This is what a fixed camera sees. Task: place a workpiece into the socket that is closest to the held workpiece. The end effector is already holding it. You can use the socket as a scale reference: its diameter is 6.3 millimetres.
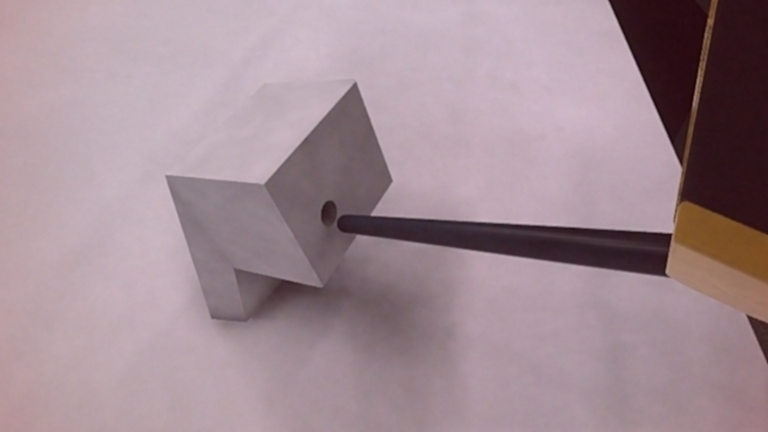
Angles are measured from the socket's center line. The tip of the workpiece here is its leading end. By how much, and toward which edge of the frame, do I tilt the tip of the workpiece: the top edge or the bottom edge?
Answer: 2° toward the top edge

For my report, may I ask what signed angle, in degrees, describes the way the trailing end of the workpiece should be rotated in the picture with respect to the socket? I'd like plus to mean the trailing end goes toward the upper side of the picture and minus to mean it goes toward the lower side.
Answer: -2°

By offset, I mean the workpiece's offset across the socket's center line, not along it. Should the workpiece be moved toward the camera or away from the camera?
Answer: toward the camera

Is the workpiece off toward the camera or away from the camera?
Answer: away from the camera

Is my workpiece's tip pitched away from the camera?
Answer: Yes.

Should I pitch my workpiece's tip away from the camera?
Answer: No.

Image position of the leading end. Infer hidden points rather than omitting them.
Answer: (339, 223)

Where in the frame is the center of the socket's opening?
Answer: (329, 213)

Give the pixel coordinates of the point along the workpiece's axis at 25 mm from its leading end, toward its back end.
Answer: (433, 232)

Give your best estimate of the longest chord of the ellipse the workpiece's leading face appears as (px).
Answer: 18

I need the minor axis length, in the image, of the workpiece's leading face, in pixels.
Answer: 11

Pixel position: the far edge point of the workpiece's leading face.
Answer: (344, 223)

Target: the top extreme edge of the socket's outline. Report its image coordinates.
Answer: (330, 200)

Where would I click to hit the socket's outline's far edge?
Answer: (337, 214)

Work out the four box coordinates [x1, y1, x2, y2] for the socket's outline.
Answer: [320, 200, 337, 226]

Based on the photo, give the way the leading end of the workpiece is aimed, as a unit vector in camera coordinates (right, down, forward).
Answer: [-0.84, -0.07, 0.54]

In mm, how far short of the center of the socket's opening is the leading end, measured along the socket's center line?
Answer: 2 mm
